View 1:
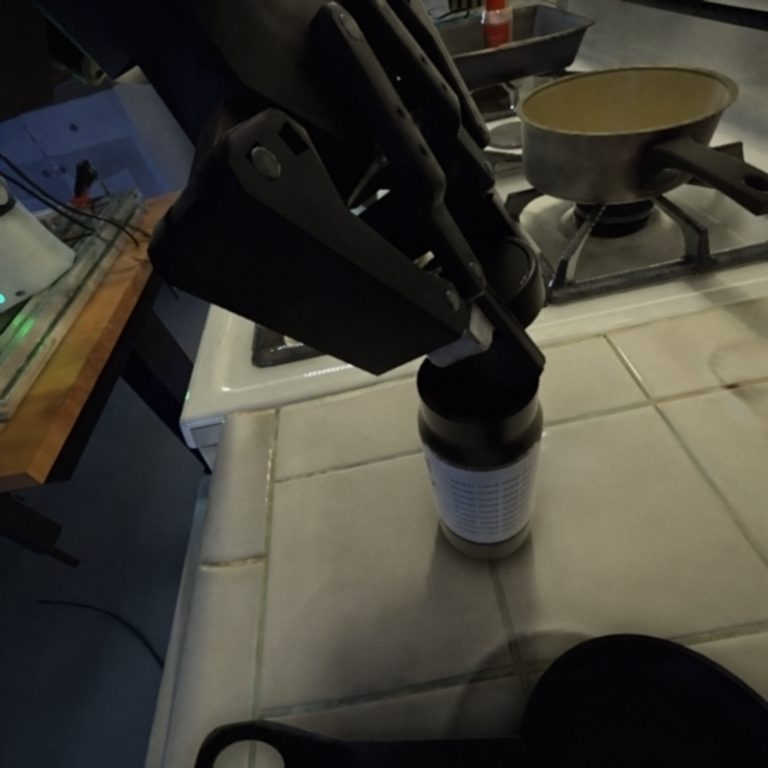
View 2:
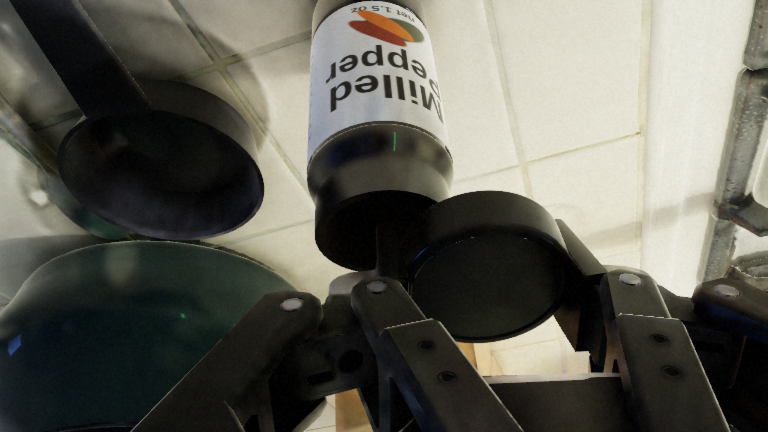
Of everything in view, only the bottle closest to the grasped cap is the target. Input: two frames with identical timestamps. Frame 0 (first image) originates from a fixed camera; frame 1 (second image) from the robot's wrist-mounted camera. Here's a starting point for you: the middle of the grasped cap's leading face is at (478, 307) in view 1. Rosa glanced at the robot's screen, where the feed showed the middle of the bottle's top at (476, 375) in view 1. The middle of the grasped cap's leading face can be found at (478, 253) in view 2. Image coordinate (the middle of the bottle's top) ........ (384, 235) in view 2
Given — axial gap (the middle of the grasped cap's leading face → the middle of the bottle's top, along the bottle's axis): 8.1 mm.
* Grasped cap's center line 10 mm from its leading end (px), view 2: (484, 280)
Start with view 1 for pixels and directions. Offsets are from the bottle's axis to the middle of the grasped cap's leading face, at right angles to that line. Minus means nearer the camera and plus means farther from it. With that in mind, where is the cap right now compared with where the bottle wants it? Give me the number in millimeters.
+25.1 mm
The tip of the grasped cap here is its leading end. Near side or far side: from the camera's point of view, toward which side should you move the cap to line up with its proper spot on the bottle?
Near side
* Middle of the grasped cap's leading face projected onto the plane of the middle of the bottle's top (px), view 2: (473, 230)
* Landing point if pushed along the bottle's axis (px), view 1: (479, 324)
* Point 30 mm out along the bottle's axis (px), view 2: (392, 332)
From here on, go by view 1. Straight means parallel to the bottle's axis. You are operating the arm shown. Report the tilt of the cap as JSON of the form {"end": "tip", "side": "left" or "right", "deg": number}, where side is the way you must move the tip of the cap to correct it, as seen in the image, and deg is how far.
{"end": "tip", "side": "left", "deg": 12}
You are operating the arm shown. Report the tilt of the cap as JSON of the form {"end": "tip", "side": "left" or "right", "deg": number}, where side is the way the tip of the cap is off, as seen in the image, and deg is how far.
{"end": "tip", "side": "right", "deg": 12}
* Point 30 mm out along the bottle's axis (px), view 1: (471, 303)
